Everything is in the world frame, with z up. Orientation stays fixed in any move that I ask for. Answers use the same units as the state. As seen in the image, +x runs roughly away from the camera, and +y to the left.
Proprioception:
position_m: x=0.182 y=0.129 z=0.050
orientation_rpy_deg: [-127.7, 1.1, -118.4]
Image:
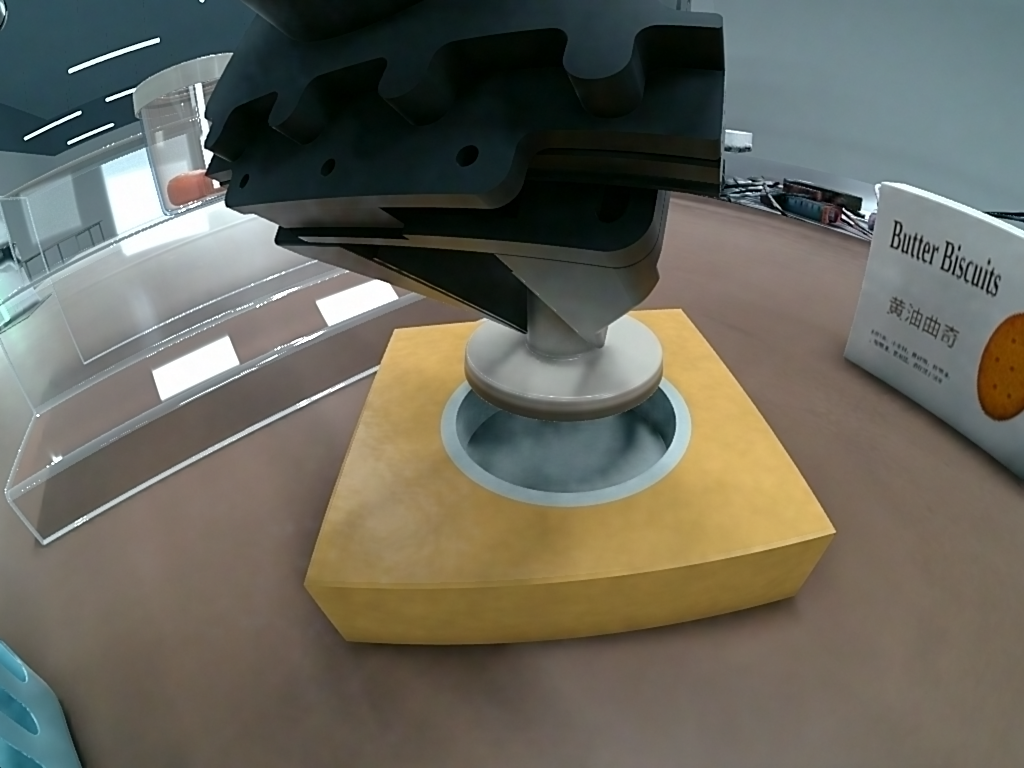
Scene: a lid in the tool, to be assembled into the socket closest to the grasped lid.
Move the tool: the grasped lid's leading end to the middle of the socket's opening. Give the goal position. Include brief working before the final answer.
Now at x=0.182 y=0.129 z=0.050
Move by x=-0.015 y=0.001 z=-0.008
x: 0.182 - 0.015 = 0.167
y: 0.129 + 0.001 = 0.130
z: 0.050 - 0.008 = 0.042
So: x=0.167 y=0.130 z=0.042
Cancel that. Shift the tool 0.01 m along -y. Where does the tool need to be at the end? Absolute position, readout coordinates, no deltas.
x=0.182 y=0.119 z=0.050
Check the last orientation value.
[-127.7, 1.1, -118.4]
